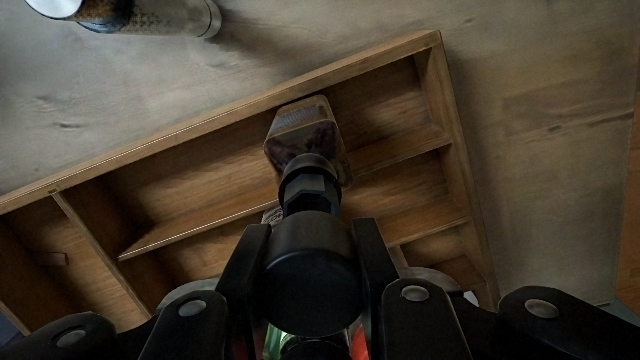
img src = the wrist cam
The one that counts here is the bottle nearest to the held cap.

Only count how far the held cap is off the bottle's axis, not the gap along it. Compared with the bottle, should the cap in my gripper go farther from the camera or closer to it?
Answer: It should go farther from the camera.
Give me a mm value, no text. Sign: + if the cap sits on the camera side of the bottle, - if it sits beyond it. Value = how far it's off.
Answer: 2
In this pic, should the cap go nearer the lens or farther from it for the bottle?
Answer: Farther
